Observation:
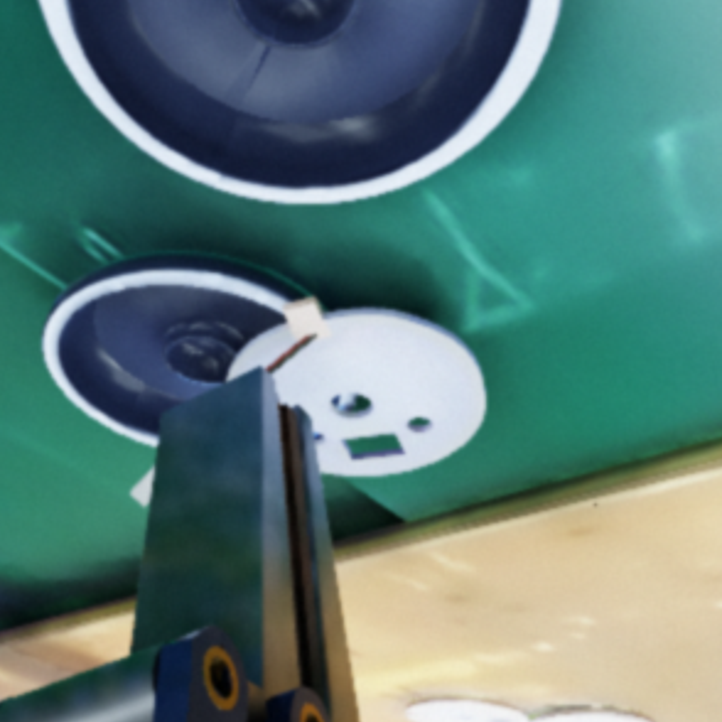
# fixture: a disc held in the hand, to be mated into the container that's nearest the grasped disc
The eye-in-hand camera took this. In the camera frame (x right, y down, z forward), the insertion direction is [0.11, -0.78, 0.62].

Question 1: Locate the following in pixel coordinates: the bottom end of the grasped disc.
[346, 394]
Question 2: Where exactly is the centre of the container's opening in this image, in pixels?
[199, 378]
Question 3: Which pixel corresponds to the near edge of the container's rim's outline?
[200, 285]
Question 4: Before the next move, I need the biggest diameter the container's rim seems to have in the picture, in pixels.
283 px
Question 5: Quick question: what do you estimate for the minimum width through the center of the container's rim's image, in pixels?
159 px
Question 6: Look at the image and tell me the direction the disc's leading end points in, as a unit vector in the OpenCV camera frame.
[0.11, -0.76, 0.64]
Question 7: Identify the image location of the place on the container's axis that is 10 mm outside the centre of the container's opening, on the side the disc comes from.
[191, 418]
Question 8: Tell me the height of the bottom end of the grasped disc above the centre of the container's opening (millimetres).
1.6 mm
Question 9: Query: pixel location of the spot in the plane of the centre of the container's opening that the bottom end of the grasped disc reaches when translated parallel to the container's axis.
[346, 388]
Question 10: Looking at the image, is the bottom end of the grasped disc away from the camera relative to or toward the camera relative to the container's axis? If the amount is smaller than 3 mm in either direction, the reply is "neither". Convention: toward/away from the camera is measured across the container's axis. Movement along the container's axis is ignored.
Toward
